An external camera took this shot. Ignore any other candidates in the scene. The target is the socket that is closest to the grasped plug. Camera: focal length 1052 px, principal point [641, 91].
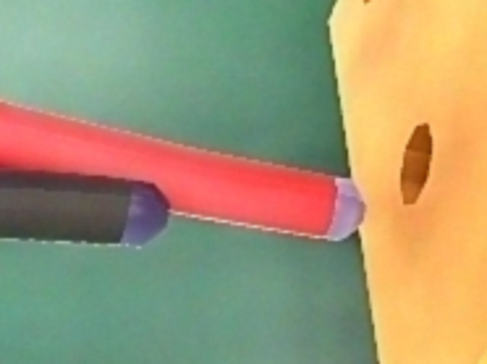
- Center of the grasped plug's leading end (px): [363, 212]
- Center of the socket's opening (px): [415, 163]
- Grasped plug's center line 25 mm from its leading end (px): [25, 165]
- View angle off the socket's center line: 70°
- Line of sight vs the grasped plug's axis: 73°
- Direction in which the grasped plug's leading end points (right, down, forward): [0.84, 0.19, 0.51]
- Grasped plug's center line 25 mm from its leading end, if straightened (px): [27, 158]
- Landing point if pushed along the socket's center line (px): [408, 219]

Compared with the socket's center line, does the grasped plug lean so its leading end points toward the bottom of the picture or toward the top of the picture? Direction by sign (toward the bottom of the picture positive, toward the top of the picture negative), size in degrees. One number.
-1
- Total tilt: 1°
